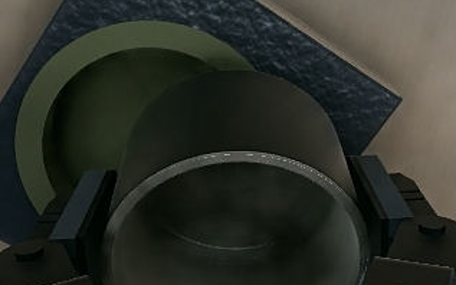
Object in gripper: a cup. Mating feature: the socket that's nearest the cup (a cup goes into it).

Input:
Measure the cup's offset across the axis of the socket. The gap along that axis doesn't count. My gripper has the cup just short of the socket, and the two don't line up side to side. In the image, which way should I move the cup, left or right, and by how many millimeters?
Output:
Left, 21.4 mm
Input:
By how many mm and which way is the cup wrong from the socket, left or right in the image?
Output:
21.4 mm right
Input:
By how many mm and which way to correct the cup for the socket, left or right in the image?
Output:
21.4 mm left
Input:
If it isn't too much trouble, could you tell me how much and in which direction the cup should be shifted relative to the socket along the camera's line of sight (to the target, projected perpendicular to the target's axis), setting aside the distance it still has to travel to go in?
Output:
3.5 mm away from the camera
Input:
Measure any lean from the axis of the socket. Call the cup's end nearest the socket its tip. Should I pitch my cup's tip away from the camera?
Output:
Yes.
